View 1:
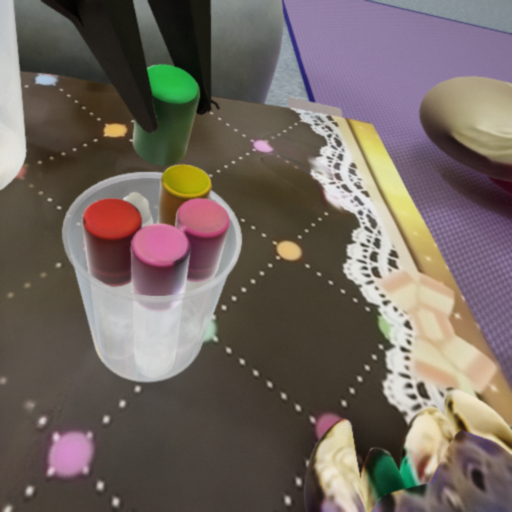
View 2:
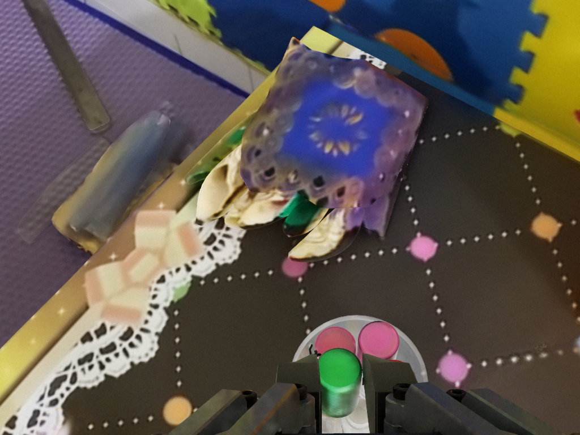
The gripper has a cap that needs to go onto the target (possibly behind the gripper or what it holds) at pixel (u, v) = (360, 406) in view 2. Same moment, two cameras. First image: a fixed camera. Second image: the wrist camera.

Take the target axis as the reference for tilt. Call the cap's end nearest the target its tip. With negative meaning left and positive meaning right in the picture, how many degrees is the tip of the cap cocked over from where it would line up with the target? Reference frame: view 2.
-3°
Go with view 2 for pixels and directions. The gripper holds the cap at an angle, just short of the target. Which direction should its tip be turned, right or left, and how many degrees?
Right, 3 degrees
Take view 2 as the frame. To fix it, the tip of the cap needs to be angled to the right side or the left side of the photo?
It needs to be angled to the right side.
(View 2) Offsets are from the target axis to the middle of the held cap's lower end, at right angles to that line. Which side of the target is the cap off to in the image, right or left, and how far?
Left, 8.9 mm
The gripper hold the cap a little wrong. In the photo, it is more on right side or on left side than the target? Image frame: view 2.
Left side
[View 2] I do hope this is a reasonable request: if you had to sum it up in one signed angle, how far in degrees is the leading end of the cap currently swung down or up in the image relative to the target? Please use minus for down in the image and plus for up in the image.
-11°
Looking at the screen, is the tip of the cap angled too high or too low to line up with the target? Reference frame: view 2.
Too low
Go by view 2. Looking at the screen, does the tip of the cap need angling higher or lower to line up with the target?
Higher
